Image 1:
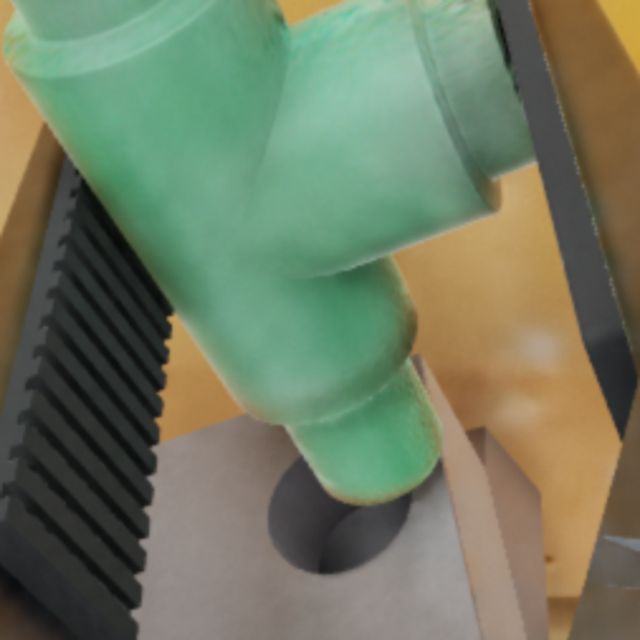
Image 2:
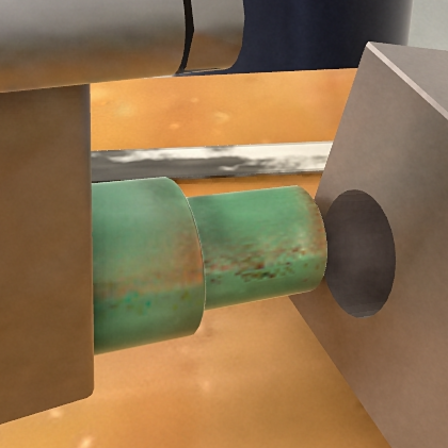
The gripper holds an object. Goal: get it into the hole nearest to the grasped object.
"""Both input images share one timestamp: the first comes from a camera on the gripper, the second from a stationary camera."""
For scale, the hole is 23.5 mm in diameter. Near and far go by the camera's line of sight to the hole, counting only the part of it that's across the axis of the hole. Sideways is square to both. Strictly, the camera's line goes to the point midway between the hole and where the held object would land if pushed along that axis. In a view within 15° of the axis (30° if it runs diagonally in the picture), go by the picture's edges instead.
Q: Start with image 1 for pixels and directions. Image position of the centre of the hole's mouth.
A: (338, 503)
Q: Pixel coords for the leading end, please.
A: (380, 451)
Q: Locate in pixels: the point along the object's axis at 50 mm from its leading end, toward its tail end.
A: (237, 204)
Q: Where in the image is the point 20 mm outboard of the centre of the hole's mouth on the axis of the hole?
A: (286, 437)
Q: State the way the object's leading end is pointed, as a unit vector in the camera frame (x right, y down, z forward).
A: [0.34, 0.60, 0.72]
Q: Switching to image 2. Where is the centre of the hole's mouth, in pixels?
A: (355, 254)
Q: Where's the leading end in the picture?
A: (303, 238)
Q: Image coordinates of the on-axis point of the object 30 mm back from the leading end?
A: (142, 263)
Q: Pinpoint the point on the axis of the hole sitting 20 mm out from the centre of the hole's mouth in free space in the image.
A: (257, 262)
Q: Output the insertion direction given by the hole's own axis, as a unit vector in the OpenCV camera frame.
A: [0.79, -0.07, 0.61]
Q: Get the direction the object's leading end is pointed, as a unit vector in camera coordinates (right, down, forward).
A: [0.83, -0.15, 0.54]
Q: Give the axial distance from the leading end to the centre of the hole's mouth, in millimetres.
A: 5 mm
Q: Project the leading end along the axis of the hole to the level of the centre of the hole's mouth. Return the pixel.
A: (327, 236)
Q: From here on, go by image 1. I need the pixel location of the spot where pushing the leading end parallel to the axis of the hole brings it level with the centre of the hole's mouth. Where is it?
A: (392, 468)
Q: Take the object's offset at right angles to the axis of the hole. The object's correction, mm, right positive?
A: -10 mm
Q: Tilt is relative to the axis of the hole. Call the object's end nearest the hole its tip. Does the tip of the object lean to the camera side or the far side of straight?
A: It leans to the camera side, by 6°.
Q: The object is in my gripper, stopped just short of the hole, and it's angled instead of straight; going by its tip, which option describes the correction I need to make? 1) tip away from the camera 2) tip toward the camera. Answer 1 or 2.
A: 1
